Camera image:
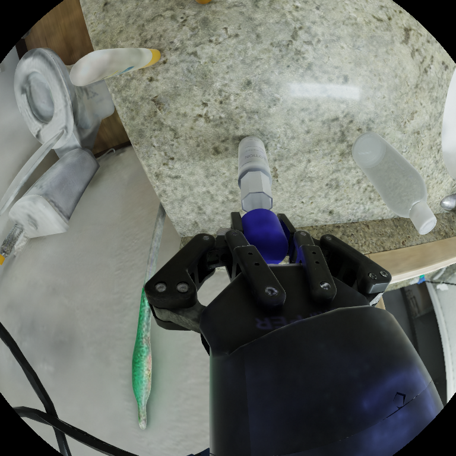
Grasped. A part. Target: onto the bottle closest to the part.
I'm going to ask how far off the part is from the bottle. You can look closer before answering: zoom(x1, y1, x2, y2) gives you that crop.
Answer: zoom(210, 180, 330, 300)
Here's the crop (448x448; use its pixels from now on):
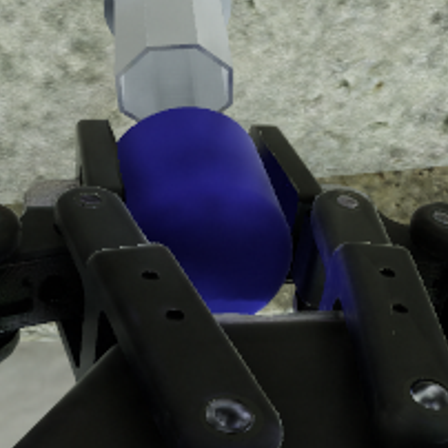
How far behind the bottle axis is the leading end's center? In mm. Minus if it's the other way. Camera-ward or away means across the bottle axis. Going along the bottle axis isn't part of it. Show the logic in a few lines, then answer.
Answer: Leading end at [182, 176], bottle at [174, 90]
Gap along the axis ≈ 21.4 mm
Pushed straight on, it lands at [176, 111]
Its miss has a component of 20.9 px away from the viewer
Scale that way ≈ 2.97 px/mm
Offset = 20.9 / 2.97 = 7.0 mm
Final answer: +7.0
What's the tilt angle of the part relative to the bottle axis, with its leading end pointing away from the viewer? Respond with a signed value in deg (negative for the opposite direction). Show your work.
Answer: If it were straight, the part would be seen about 49° from end-on
It's seen about 35° from end-on
Its tail end leans 49 - 35 = 14° toward the viewer, so its leading end points away from the viewer
Final answer: +14
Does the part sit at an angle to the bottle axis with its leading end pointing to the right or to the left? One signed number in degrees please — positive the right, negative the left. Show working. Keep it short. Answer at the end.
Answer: Leading end at [182, 176]
30 mm back along its center line: [205, 262]
If it were straight, that would be at [190, 288]
The difference has a component of 16.0 px to the right
At about 5.0 px/mm, that's 16.0 / 5.0 = 3.2 mm
Its tail end leans asin(3.2 / 30) = 6° that way, so its leading end points to the left
Final answer: -6
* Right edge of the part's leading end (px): [259, 165]
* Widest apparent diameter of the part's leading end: 157 px
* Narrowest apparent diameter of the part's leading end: 129 px
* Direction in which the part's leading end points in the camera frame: [-0.02, -0.56, 0.83]
